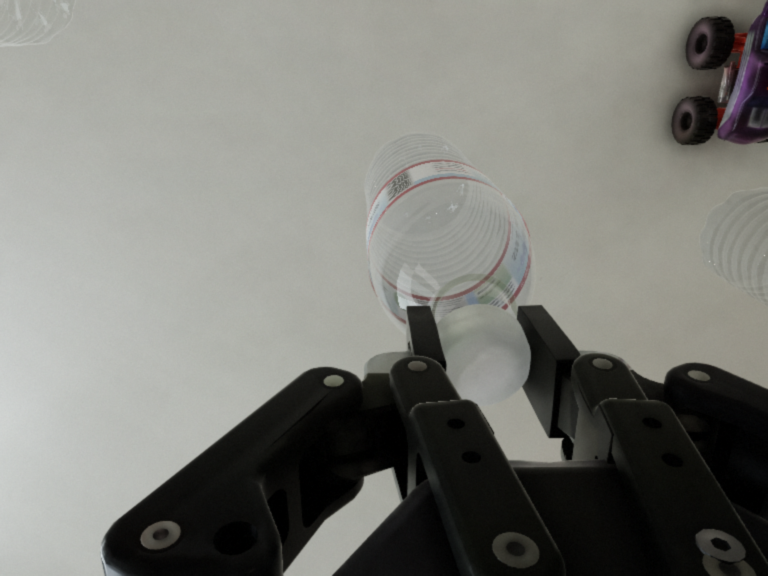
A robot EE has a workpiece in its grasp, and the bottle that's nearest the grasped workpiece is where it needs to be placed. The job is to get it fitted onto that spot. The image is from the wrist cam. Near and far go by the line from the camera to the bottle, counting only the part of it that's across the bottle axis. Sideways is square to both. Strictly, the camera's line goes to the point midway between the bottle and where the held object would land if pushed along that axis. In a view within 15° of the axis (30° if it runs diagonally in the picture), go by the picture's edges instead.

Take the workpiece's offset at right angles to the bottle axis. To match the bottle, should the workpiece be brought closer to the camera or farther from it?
Closer
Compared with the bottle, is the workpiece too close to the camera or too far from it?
Too far
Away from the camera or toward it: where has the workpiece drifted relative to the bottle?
Away from it
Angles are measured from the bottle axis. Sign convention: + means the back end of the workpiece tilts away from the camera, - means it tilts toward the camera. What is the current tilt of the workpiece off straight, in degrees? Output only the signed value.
+3.6
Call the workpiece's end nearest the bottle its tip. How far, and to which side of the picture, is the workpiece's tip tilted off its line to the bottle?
2.8° to the right
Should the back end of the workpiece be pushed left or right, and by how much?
Right, 2.8°
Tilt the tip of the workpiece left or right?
Left
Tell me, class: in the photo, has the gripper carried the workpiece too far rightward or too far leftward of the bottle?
It has carried it too far leftward.
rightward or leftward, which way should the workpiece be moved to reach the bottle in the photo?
rightward
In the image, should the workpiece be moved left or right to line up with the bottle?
Right
